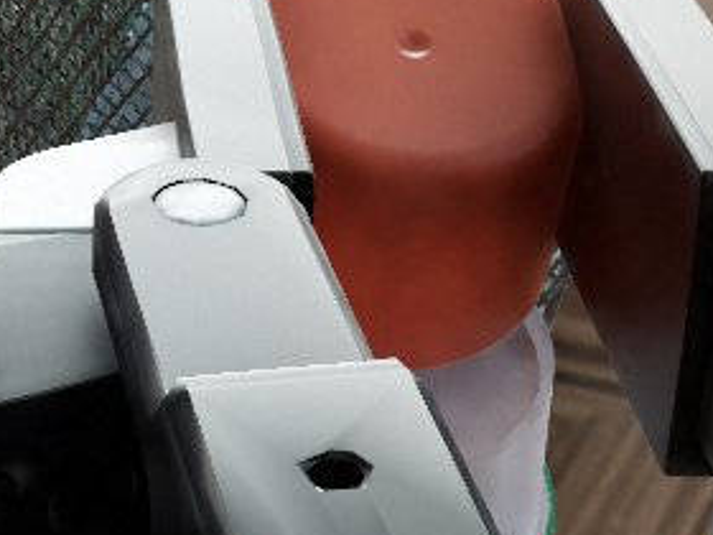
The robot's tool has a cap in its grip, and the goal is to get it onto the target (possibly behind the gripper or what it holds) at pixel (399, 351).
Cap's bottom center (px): (377, 234)
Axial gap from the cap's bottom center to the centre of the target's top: 5 mm
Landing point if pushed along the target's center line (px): (376, 277)
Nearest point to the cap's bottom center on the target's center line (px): (401, 309)
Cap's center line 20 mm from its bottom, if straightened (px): (383, 53)

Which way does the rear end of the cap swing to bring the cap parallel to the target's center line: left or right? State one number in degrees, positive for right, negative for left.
-5.6

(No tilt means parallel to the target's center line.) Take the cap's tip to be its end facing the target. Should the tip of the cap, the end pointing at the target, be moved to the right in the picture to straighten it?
Yes

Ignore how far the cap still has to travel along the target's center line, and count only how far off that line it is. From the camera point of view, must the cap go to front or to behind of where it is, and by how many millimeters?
To front, 7 mm
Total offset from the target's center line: 7 mm
